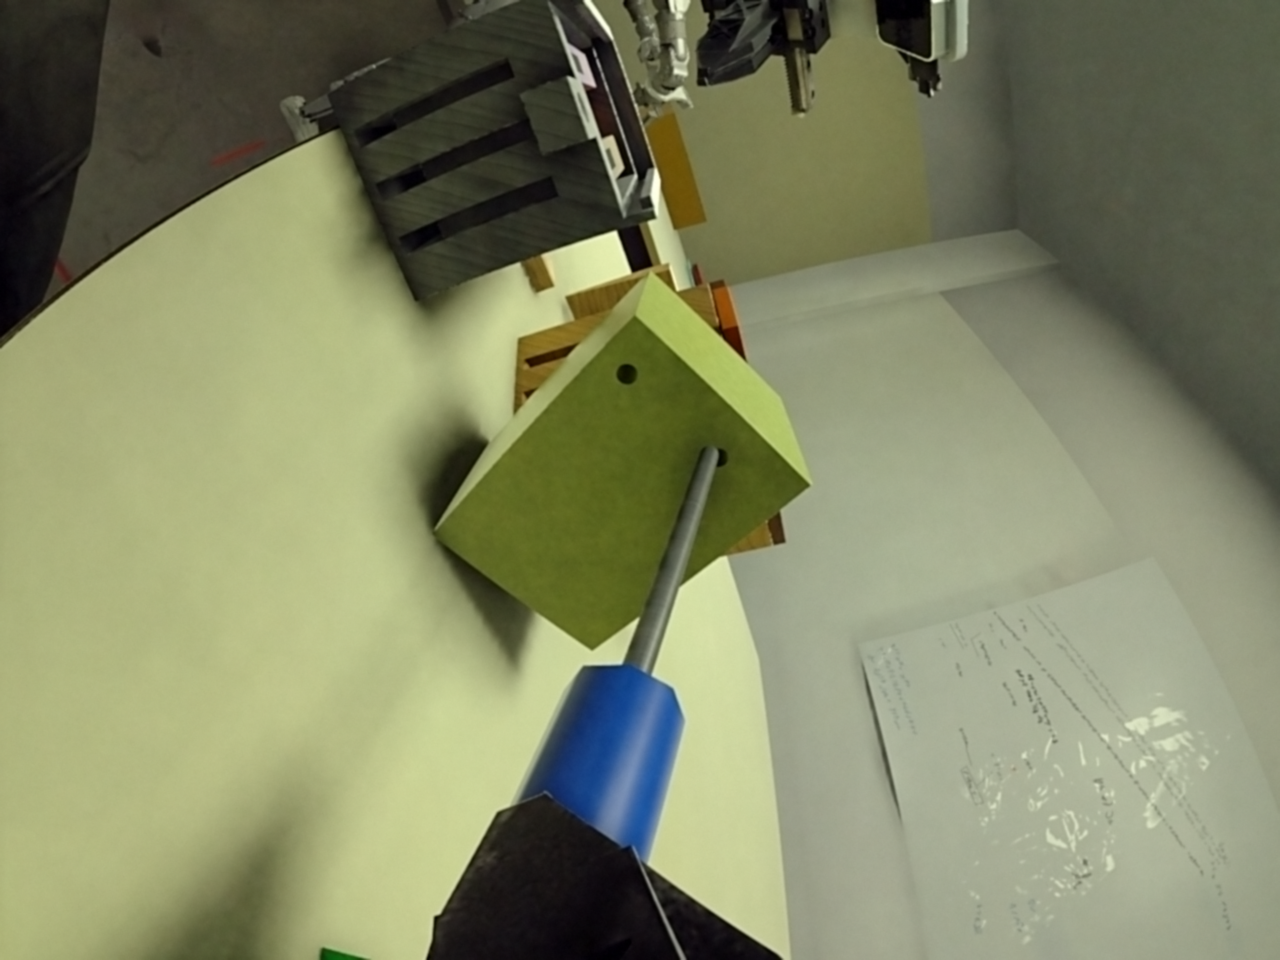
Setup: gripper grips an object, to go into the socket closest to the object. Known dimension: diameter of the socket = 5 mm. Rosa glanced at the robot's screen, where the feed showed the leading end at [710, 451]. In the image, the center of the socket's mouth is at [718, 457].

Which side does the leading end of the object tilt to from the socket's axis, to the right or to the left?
right
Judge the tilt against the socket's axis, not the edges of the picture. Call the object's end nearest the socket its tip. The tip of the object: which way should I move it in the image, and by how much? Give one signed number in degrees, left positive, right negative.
9°
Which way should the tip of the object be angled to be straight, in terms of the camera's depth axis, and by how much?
Toward the camera, 3°
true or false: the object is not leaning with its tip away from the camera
false
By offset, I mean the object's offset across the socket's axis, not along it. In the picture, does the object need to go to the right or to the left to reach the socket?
It needs to go to the right.
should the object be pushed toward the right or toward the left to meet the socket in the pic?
toward the right
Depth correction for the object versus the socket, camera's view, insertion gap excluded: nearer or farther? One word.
farther
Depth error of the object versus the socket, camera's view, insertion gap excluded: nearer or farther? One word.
nearer
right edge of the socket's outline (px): [728, 456]
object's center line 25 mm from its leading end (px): [693, 503]
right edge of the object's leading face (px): [719, 451]
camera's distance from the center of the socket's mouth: 14.5 cm
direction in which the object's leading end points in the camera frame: [0.24, -0.46, 0.86]
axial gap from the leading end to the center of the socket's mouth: 2.7 mm
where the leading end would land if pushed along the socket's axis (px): [709, 446]
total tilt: 10°
